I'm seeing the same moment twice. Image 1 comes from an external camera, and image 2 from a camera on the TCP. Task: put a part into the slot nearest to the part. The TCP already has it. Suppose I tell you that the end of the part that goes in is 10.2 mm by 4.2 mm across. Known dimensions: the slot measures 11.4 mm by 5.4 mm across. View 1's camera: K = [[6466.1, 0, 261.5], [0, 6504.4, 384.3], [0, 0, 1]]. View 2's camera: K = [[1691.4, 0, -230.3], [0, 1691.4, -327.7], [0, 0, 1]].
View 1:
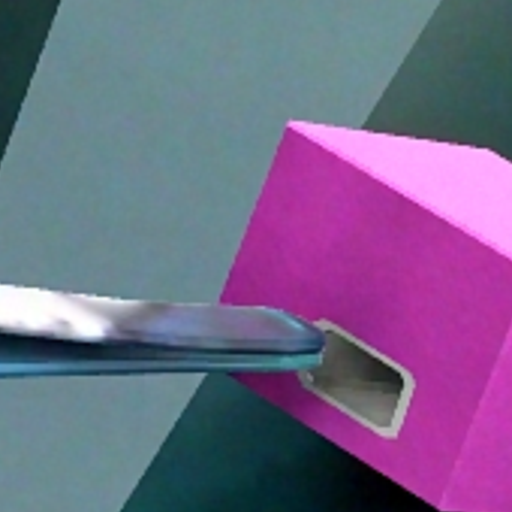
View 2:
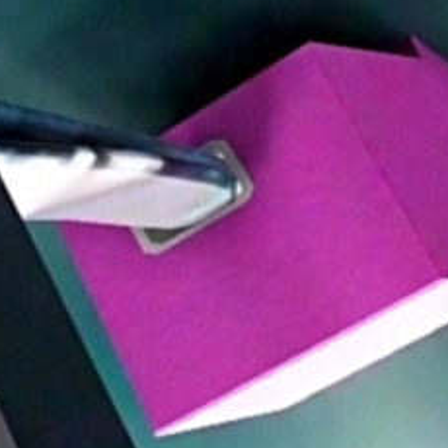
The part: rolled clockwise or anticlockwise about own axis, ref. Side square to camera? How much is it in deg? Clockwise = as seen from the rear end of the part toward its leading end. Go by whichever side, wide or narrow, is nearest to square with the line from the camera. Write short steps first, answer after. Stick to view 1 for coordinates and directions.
Across its leading end, its midline runs from (300, 354) to (310, 321)
Square to the camera, that would run from (304, 355) to (305, 320)
So it's rolled about 21° clockwise
Answer: clockwise, 21°
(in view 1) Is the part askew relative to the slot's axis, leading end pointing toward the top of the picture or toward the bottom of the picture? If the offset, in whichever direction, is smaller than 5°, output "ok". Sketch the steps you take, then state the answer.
Leading end at (305, 338)
30 mm back along its center line: (66, 330)
If it were straight, that would be at (77, 313)
The difference has a component of 18.3 px toward the bottom of the picture
At about 11.66 px/mm, that's 18.3 / 11.66 = 1.6 mm
Its rear end leans asin(1.6 / 30) = 3° that way, so its leading end points toward the top of the picture
Answer: ok
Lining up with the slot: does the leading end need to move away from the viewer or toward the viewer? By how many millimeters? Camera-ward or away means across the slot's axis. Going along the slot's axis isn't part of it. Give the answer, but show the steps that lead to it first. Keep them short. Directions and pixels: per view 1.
View 1: leading end at (305, 338), slot at (355, 378)
View 2: leading end at (207, 196), slot at (184, 197)
Let g be the gap along the axis, d the offset away from view 1's camera, and s the offset downward in view 1
s ≈ -3.1 mm
In view 1 it looks 4.8 mm out along the axis: 0.65 g + 0.76 d = 4.8
In view 2 it looks -2.1 mm out along the axis: 0.46 g - 0.61 d + 0.65 s = -2.1
Solving: g = 3.8 mm, d = 3.0 mm
Answer: toward, 3.0 mm
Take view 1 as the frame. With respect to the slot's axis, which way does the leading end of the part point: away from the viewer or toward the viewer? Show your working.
Leading end at (305, 338)
30 mm back along its center line: (66, 330)
If it were straight, that would be at (77, 313)
The difference has a component of 10.2 px away from the viewer
At about 8.45 px/mm, that's 10.2 / 8.45 = 1.2 mm
Its rear end leans asin(1.2 / 30) = 2° that way, so its leading end points toward the viewer
Answer: toward
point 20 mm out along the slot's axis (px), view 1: (207, 363)
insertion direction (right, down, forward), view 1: [0.66, 0.07, 0.75]
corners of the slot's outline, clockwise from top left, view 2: (127, 198), (217, 143), (245, 195), (152, 250)
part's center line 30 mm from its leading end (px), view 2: (32, 172)
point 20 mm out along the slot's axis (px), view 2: (78, 197)
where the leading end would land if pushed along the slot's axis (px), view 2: (226, 196)
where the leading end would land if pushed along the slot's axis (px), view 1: (333, 341)
